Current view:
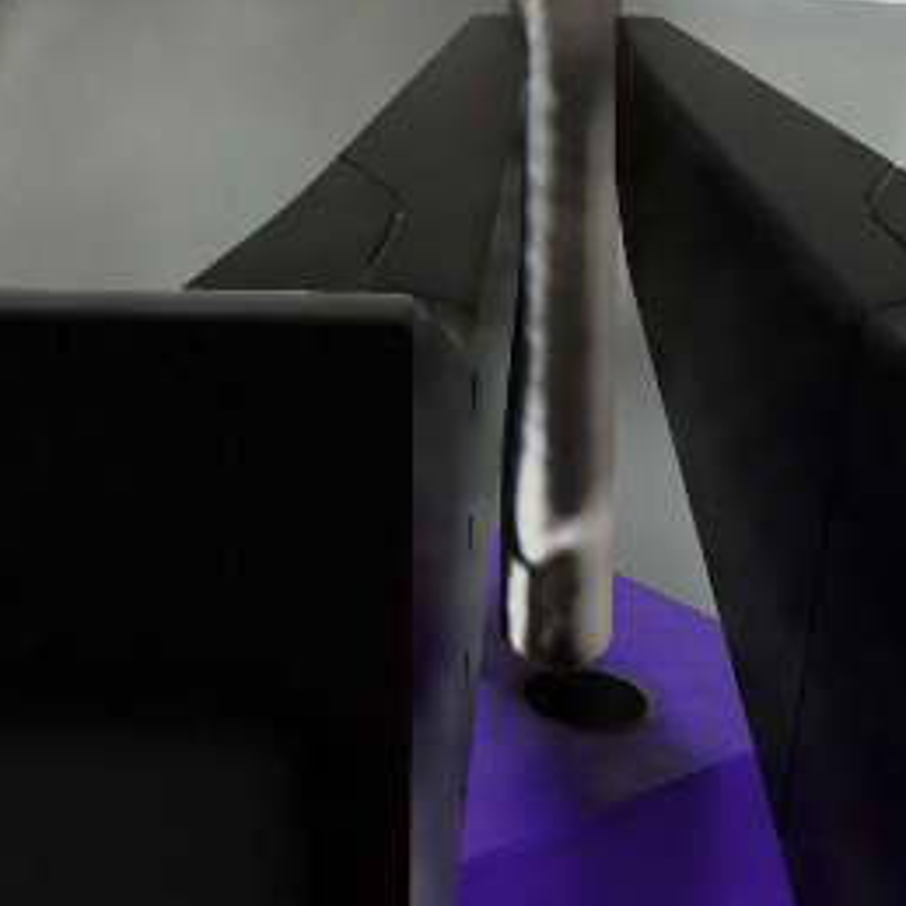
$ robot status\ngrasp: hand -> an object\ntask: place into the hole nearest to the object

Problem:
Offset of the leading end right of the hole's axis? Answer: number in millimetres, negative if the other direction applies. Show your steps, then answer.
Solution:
Leading end at (554, 652), hole at (583, 696)
Gap along the axis ≈ 3.0 mm
Pushed straight in, it lands at (553, 689)
Its miss has a component of 30.8 px left
Scale that way ≈ 11.62 px/mm
Offset = 30.8 / 11.62 = 2.7 mm
=> -2.7
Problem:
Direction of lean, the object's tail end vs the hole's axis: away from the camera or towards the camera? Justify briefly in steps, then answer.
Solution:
If it were straight, the object would be seen about 69° from end-on
It's seen about 58° from end-on
Its tail end leans 69 - 58 = 11° towards the camera, so its leading end points away from the camera
=> Towards
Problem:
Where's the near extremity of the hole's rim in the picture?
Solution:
(584, 727)
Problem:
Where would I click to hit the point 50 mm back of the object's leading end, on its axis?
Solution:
(563, 83)
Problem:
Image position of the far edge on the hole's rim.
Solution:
(583, 668)
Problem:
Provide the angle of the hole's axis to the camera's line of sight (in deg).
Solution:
67°
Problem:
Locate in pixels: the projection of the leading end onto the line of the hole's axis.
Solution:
(584, 659)
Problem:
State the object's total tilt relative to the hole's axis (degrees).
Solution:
10°
